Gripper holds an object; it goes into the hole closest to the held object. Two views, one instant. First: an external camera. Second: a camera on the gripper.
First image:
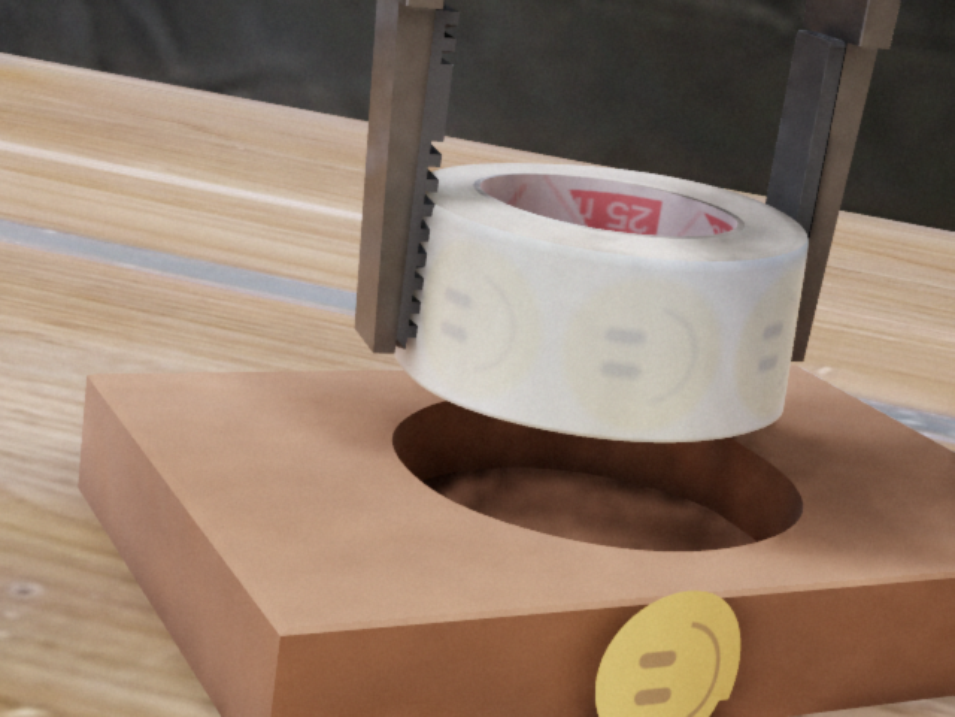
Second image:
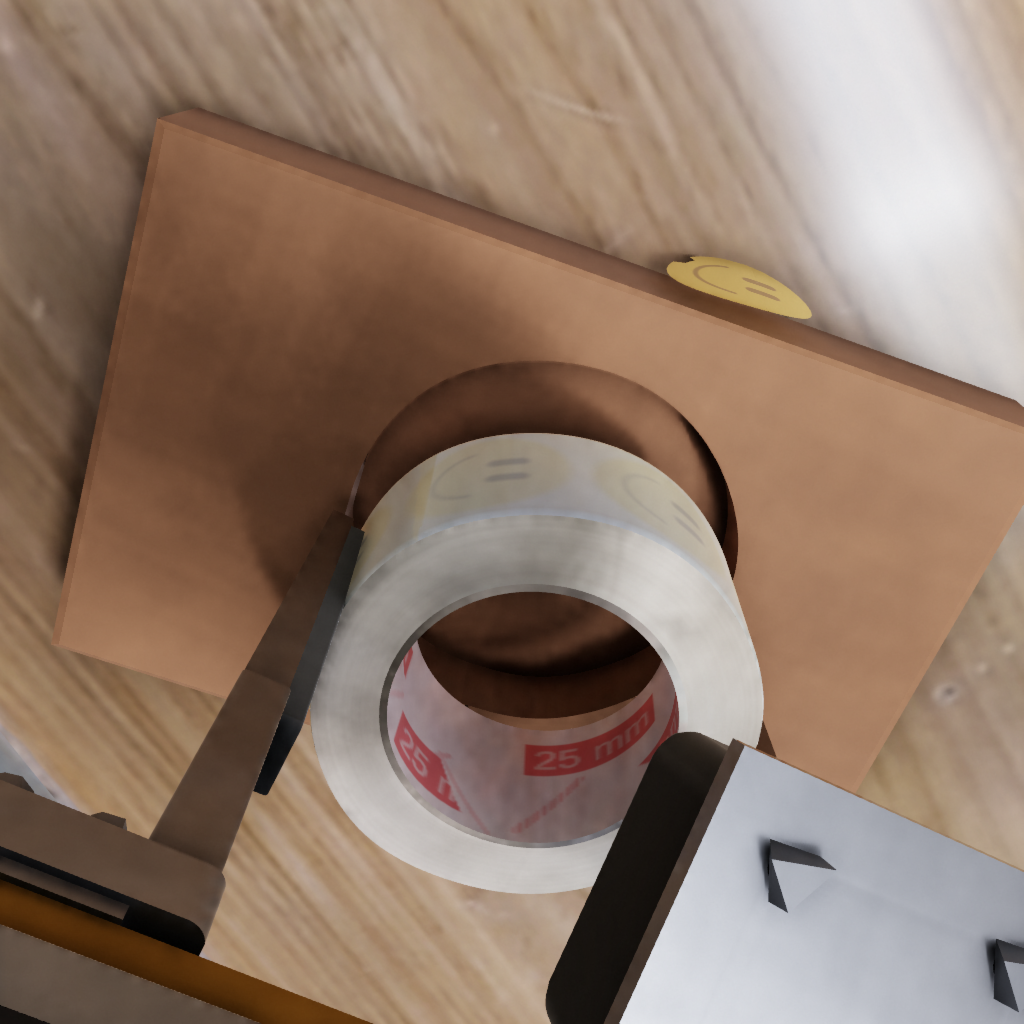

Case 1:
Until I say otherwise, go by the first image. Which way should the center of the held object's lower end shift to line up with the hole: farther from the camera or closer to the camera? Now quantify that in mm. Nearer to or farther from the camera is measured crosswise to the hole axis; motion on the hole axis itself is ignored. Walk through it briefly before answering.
The first image: leading end at [589, 377], hole at [598, 464]
The second image: leading end at [533, 615], hole at [535, 551]
Let g be the gap along the axis, d the offset away from the first image's camera, and s the offset to the right in the first image
s ≈ -4.1 mm
In the first image it looks 14.3 mm out along the axis: 0.94 g + 0.34 d = 14.3
In the second image it looks 0.4 mm across the axis (right is positive): -0.75 d - 0.66 s = 0.4
Solving: g = 14.1 mm, d = 3.1 mm
Answer: Closer, 3.1 mm
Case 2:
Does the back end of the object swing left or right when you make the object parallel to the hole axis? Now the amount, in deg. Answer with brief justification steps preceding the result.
Leading end at [589, 377]
30 mm back along its center line: [612, 204]
If it were straight, that would be at [617, 205]
The difference has a component of 5.1 px left
At about 6.06 px/mm, that's 5.1 / 6.06 = 0.8 mm
Its back end leans asin(0.8 / 30) = 2° that way, so its leading end points right
Answer: Right, 2 deg
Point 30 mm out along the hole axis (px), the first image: [627, 296]
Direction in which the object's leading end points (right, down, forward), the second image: [0.04, -0.43, 0.90]
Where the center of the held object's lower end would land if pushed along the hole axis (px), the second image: [535, 577]
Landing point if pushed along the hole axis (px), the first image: [576, 454]
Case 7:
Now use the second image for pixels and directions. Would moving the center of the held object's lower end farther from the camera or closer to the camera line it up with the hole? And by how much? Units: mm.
Closer, 5.2 mm
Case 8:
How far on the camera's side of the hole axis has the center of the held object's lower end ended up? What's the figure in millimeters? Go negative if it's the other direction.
-5.2
